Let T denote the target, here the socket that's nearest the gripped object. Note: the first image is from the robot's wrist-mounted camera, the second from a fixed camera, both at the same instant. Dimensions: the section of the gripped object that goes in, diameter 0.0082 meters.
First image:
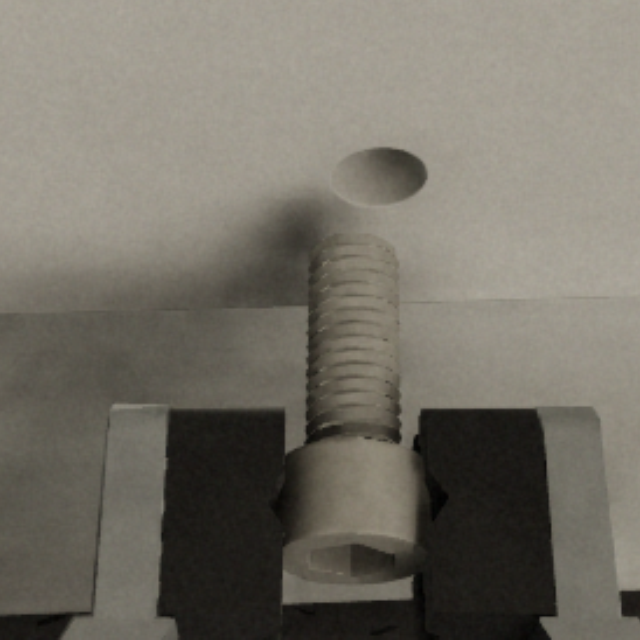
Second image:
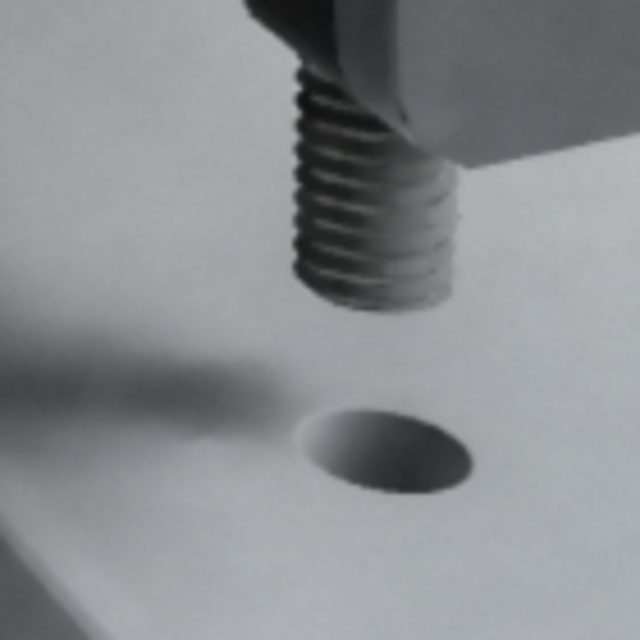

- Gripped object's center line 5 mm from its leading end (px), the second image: (376, 193)
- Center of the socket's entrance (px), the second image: (385, 448)
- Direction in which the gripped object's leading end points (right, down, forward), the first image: [0.01, -0.81, 0.59]
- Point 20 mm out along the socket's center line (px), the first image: (395, 362)
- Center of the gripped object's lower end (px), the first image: (353, 255)
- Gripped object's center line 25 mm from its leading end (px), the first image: (352, 521)

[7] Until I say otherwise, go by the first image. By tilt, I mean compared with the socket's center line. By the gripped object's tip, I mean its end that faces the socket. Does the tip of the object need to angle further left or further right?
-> Further left

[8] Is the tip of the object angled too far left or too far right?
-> Too far right
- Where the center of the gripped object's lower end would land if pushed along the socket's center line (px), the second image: (352, 423)
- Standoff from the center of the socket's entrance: 8 mm
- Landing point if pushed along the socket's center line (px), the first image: (348, 181)
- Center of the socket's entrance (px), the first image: (378, 178)

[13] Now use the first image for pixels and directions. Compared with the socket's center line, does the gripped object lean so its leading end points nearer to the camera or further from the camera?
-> Nearer

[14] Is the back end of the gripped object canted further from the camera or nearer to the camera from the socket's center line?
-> Further

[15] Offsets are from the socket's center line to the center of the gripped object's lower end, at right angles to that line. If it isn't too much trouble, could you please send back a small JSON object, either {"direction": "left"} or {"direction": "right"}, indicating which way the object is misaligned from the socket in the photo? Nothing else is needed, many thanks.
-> {"direction": "left"}

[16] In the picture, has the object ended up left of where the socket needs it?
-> Yes
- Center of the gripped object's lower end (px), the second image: (374, 282)
